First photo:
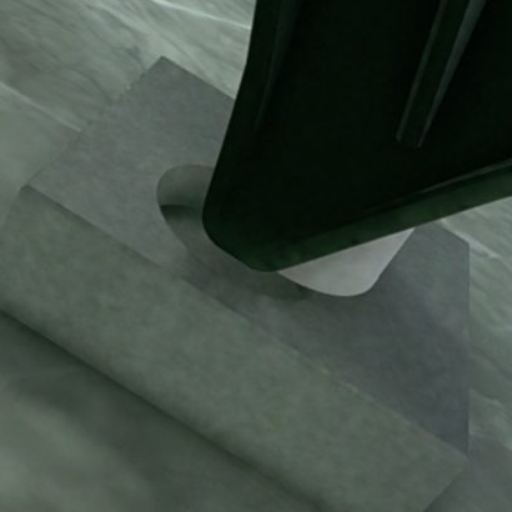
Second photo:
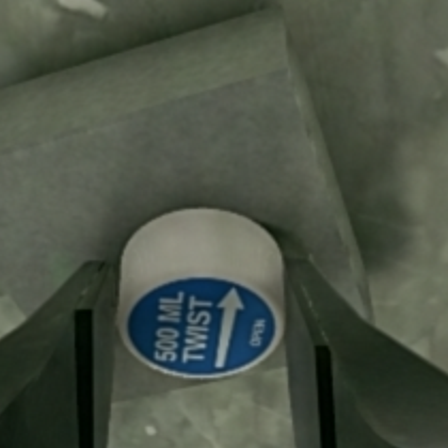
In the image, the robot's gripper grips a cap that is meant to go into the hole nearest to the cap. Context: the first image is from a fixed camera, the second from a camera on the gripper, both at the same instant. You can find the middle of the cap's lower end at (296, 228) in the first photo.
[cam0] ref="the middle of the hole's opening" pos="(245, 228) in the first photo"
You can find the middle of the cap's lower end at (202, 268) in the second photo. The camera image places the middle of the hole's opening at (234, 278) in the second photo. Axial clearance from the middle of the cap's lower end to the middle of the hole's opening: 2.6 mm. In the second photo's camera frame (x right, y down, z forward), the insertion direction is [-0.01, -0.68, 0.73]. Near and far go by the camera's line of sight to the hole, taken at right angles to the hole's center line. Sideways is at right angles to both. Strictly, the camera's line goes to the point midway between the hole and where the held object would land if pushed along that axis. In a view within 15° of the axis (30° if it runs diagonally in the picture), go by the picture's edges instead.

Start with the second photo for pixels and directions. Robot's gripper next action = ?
Shift the cap 6.2 mm right and 5.4 mm away from the camera. Then slide it straight in.
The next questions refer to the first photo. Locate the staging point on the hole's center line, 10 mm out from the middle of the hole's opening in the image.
(276, 180)
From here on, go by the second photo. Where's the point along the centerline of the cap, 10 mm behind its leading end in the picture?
(201, 308)
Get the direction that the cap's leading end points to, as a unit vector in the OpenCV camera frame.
[-0.02, -0.68, 0.74]
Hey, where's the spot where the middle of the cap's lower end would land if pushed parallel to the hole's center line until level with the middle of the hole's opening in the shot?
(202, 258)
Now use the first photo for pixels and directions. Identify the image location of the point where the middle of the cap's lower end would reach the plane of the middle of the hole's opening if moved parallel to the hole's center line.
(288, 240)
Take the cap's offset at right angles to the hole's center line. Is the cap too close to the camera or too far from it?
Too far
